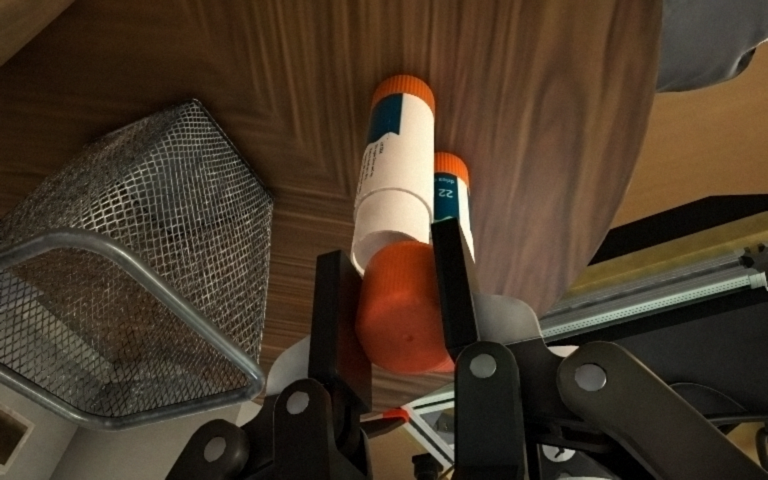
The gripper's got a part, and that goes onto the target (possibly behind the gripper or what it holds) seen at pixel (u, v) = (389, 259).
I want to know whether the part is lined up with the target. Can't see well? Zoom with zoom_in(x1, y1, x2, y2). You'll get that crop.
zoom_in(270, 150, 520, 400)
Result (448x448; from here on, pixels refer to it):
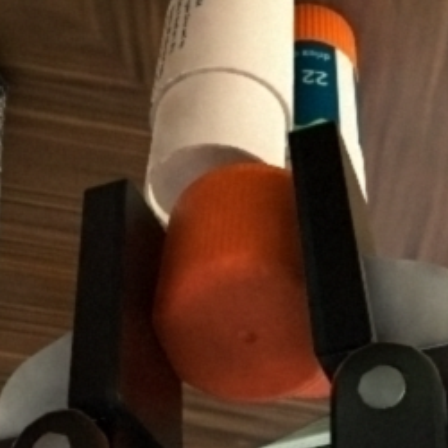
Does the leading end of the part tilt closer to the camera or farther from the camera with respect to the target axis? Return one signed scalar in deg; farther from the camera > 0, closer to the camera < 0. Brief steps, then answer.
Leading end at [253, 235]
20 mm back along its center line: [248, 317]
If it were straight, that would be at [248, 336]
The difference has a component of 17.0 px closer to the camera
At about 4.22 px/mm, that's 17.0 / 4.22 = 4.0 mm
Its rear end leans asin(4.0 / 20) = 12° that way, so its leading end points farther from the camera
=> 12
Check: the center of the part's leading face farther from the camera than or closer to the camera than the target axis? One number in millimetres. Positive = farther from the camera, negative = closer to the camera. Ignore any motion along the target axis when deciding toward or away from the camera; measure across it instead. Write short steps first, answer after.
Leading end at [253, 235], target at [213, 196]
Gap along the axis ≈ 10.2 mm
Pushed straight on, it lands at [255, 190]
Its miss has a component of 8.4 px closer to the camera
Scale that way ≈ 4.15 px/mm
Offset = 8.4 / 4.15 = 2.0 mm
=> -2.0
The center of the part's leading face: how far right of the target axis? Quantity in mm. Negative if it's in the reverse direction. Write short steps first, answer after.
Leading end at [253, 235], target at [213, 196]
Gap along the axis ≈ 10.2 mm
Pushed straight on, it lands at [255, 190]
Its miss has a component of 40.9 px right
Scale that way ≈ 5.88 px/mm
Offset = 40.9 / 5.88 = 7.0 mm
=> 7.0
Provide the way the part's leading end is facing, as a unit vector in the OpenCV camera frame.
[0.08, -0.52, 0.85]
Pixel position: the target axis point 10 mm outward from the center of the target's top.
[209, 239]
